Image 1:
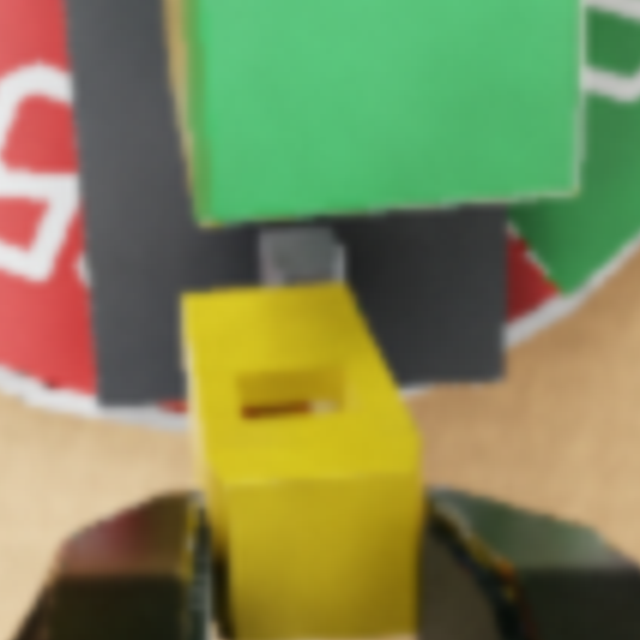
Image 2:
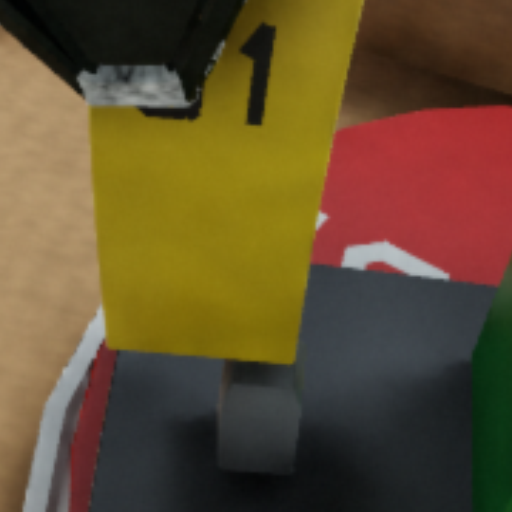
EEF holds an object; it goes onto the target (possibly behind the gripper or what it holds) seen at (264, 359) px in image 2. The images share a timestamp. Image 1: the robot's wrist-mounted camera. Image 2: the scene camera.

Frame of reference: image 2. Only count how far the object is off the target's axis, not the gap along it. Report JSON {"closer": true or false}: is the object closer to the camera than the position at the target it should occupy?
{"closer": false}
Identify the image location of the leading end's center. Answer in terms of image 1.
(266,364)
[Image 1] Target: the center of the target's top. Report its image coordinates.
(310,298)
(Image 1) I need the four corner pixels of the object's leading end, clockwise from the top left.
(181,293), (346,281), (349,432), (190,443)
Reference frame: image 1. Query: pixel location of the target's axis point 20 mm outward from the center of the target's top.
(339,376)
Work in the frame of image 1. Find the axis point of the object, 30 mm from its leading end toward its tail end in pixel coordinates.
(306,506)
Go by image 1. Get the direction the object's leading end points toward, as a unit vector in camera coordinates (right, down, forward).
[0.01, -0.37, 0.93]
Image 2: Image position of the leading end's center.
(213,281)
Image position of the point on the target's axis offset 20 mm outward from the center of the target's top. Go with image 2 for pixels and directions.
(284,175)
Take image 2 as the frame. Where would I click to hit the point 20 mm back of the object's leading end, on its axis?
(228,81)
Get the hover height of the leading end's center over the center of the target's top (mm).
3 mm
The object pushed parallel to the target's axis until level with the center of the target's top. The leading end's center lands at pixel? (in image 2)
(212,308)
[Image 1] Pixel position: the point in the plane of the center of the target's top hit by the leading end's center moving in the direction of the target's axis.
(263,351)
